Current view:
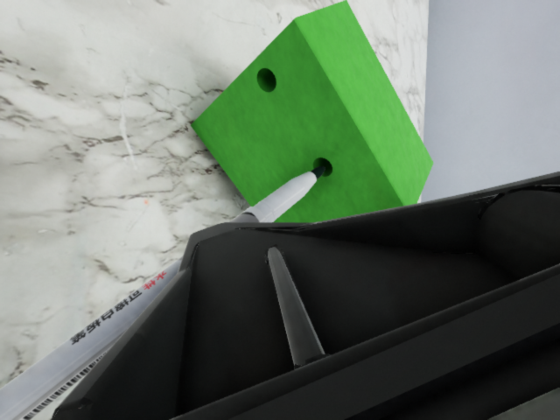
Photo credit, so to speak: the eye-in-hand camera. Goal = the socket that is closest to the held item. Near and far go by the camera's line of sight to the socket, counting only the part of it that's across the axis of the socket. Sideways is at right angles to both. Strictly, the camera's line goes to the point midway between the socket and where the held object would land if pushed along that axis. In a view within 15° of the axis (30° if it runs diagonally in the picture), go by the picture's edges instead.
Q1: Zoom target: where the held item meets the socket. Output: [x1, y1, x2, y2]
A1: [280, 120, 380, 220]
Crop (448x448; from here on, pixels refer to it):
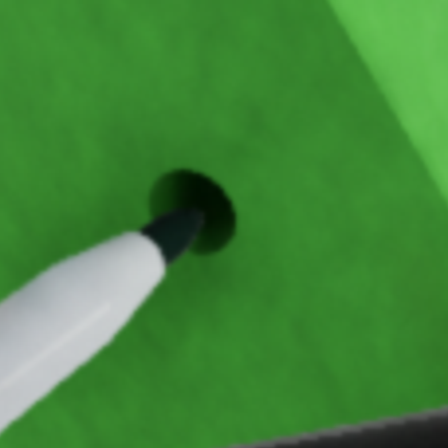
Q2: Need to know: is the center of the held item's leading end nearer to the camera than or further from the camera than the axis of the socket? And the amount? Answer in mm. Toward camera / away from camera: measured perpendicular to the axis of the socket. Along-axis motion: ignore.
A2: nearer, 4 mm
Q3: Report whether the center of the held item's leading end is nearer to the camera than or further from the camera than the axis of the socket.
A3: nearer
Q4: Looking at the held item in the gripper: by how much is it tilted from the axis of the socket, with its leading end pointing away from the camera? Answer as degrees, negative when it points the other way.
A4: -9
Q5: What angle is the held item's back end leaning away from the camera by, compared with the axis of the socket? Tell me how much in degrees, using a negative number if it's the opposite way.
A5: 9
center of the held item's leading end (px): (198, 213)
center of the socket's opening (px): (191, 212)
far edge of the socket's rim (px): (167, 240)
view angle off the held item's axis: 49 deg
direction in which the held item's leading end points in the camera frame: [0.68, -0.54, 0.50]
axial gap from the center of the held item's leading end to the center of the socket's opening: 4 mm
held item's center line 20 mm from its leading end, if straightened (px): (102, 323)
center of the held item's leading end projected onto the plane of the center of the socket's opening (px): (216, 192)
